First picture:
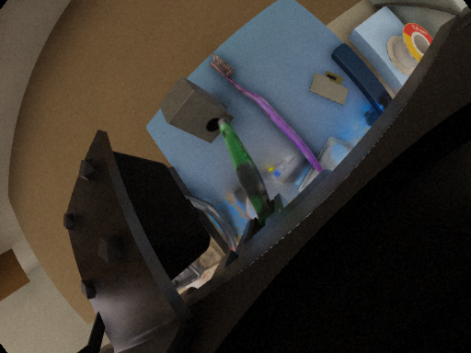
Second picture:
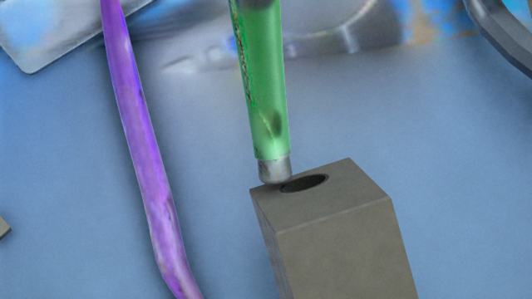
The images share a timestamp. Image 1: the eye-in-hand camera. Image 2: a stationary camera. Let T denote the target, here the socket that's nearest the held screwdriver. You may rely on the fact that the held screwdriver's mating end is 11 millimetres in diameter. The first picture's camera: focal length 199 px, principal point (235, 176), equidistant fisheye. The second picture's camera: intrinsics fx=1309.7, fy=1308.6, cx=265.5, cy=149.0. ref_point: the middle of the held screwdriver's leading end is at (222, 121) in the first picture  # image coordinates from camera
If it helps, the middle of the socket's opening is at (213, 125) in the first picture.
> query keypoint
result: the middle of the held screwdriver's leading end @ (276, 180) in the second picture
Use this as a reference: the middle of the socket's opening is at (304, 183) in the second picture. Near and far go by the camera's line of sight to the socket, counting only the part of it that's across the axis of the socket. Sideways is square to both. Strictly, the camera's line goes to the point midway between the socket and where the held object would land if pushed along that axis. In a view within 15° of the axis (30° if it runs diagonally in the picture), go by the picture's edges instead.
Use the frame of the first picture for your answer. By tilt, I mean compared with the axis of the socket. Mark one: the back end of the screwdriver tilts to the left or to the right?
left
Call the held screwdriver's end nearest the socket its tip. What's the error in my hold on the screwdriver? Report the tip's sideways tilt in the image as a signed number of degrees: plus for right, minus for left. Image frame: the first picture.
9°
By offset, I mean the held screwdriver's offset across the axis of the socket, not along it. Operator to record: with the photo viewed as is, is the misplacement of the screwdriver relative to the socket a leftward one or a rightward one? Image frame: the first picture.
Rightward
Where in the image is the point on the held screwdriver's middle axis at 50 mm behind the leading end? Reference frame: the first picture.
(245, 167)
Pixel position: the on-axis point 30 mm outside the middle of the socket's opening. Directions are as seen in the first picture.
(231, 147)
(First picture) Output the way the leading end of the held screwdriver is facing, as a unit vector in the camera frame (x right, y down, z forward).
[-0.34, -0.78, 0.52]
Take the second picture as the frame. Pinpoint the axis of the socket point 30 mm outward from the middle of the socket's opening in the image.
(275, 83)
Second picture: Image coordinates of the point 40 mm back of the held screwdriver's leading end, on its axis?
(258, 44)
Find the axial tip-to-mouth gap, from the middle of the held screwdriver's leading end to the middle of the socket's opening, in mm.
3 mm
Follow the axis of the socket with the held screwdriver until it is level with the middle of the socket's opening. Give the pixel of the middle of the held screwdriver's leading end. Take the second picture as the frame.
(278, 189)
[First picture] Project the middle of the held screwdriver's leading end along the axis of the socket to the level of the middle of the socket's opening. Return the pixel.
(221, 119)
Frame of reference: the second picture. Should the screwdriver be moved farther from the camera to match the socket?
No
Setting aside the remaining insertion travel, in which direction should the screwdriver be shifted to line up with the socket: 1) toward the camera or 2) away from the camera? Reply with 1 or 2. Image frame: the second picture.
1
